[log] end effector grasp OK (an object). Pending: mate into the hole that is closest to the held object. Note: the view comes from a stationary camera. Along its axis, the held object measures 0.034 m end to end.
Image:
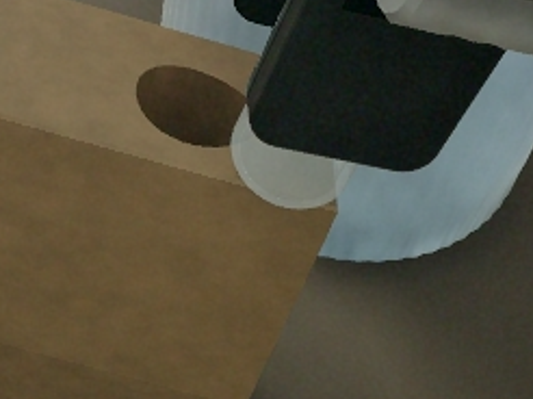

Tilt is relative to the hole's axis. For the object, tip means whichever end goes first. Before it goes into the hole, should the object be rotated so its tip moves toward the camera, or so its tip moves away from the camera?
It should be rotated so its tip moves toward the camera.
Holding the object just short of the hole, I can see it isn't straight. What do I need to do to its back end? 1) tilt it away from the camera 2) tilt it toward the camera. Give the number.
1
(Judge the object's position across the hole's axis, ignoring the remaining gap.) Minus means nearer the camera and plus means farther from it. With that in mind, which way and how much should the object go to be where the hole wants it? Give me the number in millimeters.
+7.7 mm
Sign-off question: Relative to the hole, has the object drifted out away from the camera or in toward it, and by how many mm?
In toward the camera, 7.7 mm
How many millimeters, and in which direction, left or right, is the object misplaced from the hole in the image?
13.7 mm, right
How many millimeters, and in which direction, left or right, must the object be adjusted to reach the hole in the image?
13.7 mm, left
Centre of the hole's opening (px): [196, 105]
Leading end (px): [287, 160]
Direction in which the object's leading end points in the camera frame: [-0.27, 0.72, 0.64]
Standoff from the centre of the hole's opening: 2.6 mm
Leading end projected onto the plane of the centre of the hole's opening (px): [280, 175]
